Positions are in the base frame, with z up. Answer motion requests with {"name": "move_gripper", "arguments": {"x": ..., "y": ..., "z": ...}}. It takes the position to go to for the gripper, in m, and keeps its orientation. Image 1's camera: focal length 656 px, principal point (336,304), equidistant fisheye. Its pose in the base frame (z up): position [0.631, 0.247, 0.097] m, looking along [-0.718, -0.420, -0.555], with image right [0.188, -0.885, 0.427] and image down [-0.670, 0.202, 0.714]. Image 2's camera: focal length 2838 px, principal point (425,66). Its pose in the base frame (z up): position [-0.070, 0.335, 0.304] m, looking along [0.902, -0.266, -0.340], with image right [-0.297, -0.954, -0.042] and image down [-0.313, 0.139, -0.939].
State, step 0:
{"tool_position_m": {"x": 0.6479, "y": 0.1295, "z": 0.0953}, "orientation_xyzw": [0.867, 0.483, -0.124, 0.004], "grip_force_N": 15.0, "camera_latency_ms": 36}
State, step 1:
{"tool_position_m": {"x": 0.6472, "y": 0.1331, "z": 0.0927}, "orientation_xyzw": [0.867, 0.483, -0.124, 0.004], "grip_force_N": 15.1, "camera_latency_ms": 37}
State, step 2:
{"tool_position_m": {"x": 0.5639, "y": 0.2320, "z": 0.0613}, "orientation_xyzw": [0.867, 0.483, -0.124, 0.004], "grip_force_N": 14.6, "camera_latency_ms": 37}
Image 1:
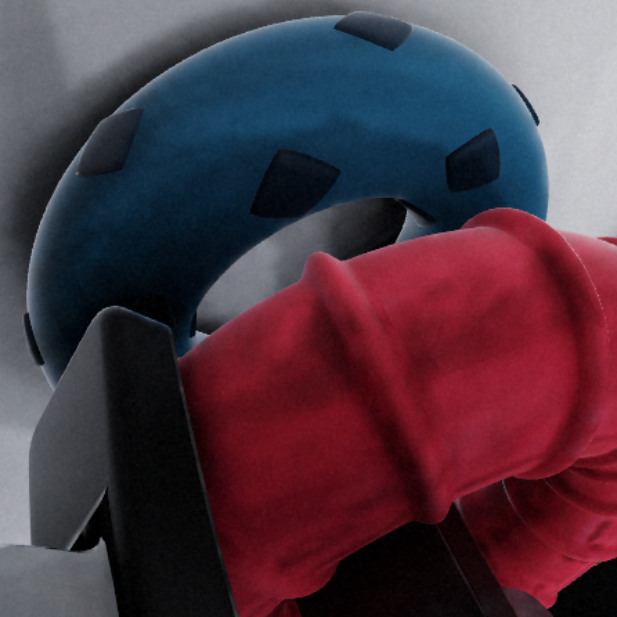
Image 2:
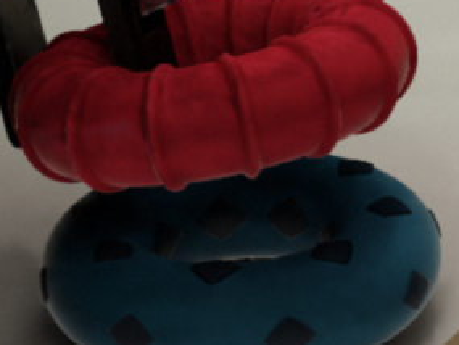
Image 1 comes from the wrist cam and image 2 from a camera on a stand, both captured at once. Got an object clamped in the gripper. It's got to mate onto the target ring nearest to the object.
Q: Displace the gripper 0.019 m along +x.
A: {"name": "move_gripper", "arguments": {"x": 0.5829, "y": 0.2320, "z": 0.0613}}

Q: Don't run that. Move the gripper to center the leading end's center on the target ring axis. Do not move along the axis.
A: {"name": "move_gripper", "arguments": {"x": 0.5659, "y": 0.2292, "z": 0.0613}}

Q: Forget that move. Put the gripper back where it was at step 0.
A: {"name": "move_gripper", "arguments": {"x": 0.6479, "y": 0.1295, "z": 0.0953}}
